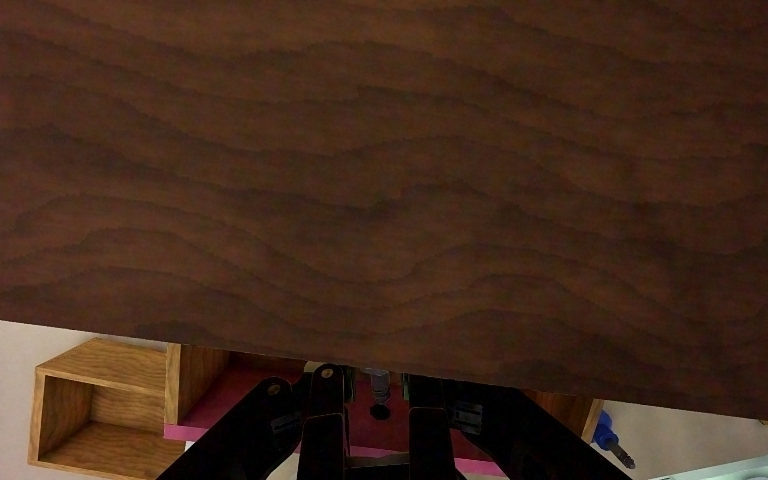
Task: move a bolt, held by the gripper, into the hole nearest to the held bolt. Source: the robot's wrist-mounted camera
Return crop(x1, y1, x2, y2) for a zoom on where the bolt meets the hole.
crop(330, 360, 430, 460)
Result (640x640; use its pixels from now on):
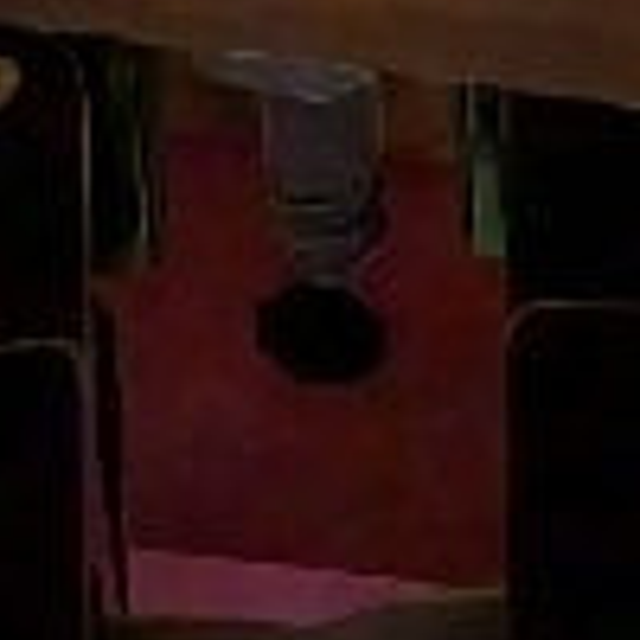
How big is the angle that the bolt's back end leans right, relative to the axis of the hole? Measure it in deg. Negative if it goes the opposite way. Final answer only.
-13
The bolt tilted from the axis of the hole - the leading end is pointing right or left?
Right
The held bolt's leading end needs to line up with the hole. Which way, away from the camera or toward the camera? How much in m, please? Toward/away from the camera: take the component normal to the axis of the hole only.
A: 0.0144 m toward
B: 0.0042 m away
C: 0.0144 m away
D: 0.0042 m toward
B
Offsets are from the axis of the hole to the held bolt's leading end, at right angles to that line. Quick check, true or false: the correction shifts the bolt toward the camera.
False
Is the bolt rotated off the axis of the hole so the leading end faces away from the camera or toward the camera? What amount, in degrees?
Away, 2°
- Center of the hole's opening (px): [322, 325]
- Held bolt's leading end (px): [332, 268]
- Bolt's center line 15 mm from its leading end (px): [321, 109]
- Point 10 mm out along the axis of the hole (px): [341, 224]
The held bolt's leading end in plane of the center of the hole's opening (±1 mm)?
No
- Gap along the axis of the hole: 0.0091 m
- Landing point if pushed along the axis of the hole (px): [315, 362]
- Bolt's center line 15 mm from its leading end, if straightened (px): [362, 110]
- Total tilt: 13°
